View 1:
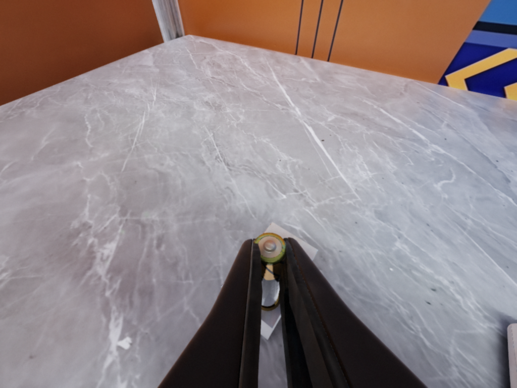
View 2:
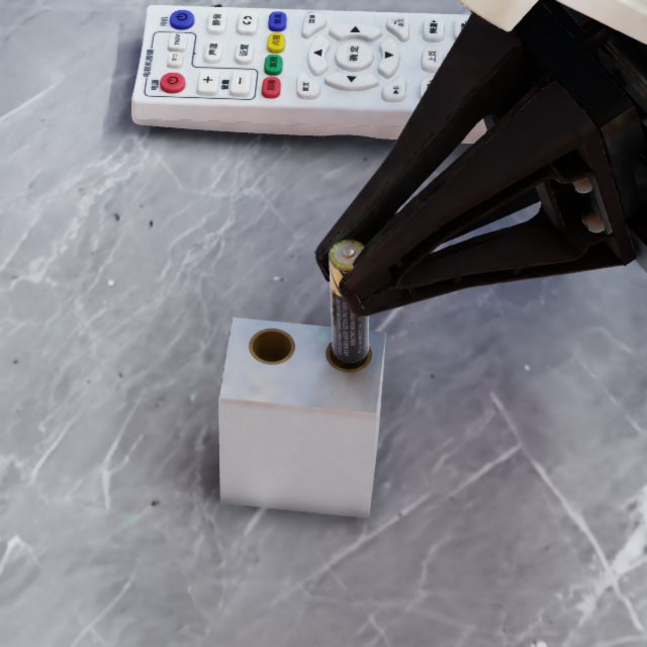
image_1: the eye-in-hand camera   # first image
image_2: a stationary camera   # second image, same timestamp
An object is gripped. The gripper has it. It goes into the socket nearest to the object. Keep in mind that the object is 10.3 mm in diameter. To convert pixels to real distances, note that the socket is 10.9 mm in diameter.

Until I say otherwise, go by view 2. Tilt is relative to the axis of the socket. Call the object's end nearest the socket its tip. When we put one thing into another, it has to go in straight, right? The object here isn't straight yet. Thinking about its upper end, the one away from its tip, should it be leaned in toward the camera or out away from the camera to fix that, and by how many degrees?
Out away from the camera, 3 degrees.
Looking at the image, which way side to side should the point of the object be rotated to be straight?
Left
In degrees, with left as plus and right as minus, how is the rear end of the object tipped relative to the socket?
+3°
